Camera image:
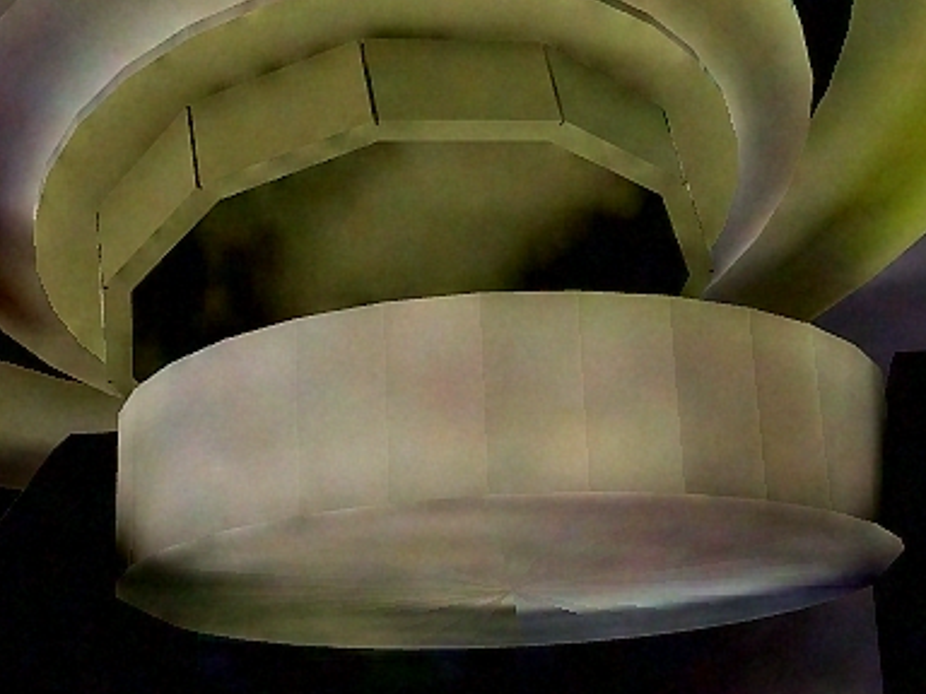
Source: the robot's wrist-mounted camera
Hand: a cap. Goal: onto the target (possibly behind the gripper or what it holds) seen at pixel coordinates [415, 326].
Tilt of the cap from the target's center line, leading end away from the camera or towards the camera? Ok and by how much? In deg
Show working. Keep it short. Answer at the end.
If it were straight, the cap would be seen about 62° from end-on
It's seen about 73° from end-on
Its rear end leans 73 - 62 = 11° away from the camera, so its leading end points towards the camera
=> towards, 11°

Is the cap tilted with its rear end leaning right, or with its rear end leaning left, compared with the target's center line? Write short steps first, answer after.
Leading end at (503,437)
10 mm back along its center line: (512,621)
If it were straight, that would be at (541,607)
The difference has a component of 29.9 px left
At about 19.52 px/mm, that's 29.9 / 19.52 = 1.5 mm
Its rear end leans asin(1.5 / 10) = 9° that way, so its leading end points right
=> left

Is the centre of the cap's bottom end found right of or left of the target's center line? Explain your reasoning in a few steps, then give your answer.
Leading end at (503,437), target at (415,326)
Gap along the axis ≈ 7.9 mm
Pushed straight on, it lands at (477,315)
Its miss has a component of 62.6 px right
Scale that way ≈ 17.86 px/mm
Offset = 62.6 / 17.86 = 3.5 mm
=> right

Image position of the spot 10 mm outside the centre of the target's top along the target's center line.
(446,483)

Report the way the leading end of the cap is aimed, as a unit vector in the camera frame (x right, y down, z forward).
[-0.05, -0.97, 0.25]

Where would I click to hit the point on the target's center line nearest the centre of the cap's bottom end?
(439,448)

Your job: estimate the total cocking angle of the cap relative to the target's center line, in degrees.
14°
